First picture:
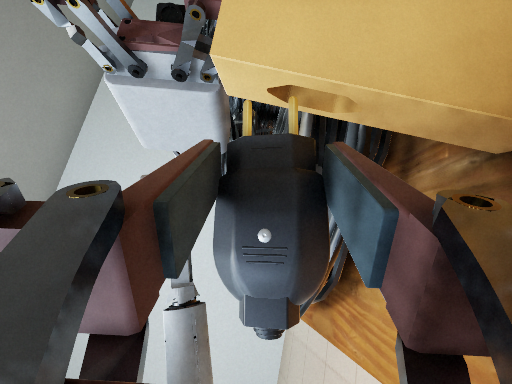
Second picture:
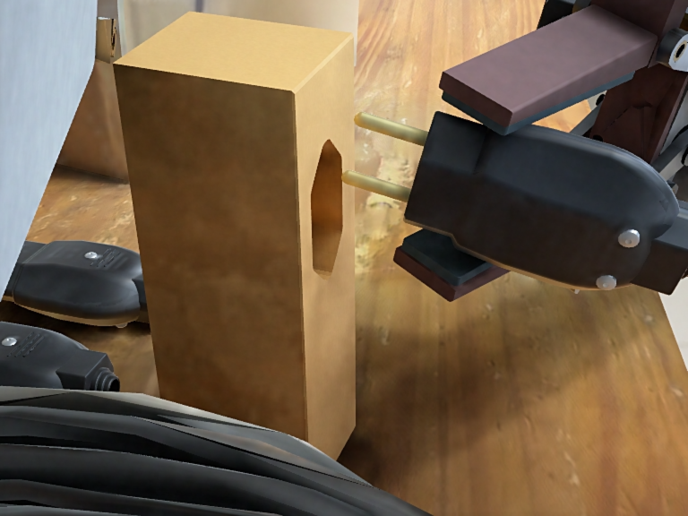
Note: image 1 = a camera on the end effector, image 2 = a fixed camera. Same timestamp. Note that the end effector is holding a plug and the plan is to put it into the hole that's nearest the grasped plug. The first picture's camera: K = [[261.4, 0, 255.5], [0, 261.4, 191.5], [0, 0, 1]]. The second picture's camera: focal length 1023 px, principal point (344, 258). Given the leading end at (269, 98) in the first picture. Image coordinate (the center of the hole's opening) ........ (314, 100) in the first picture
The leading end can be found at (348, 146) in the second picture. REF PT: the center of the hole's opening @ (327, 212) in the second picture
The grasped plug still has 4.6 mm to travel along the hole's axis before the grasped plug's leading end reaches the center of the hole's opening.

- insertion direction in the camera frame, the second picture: [-0.93, -0.19, 0.31]
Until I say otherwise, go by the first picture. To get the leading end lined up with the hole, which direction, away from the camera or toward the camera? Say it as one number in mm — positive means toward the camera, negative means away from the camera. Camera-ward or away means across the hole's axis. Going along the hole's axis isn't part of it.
-3.6
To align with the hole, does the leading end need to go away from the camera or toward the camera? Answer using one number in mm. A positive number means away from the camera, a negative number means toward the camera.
+3.6
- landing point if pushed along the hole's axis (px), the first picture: (272, 87)
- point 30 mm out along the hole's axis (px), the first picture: (297, 169)
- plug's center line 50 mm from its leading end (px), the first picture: (269, 220)
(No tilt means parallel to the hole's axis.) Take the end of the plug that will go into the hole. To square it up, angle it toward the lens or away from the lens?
Toward the lens
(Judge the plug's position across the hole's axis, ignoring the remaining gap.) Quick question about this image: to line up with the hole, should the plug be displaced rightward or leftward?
It should be displaced rightward.
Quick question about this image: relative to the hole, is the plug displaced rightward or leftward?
It's displaced leftward.
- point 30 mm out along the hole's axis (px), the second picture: (438, 234)
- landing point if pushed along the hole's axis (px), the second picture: (331, 144)
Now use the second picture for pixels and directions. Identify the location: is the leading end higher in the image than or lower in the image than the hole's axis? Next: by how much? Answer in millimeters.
higher, 17.4 mm
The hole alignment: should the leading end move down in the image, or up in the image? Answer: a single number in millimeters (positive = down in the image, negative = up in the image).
+17.4
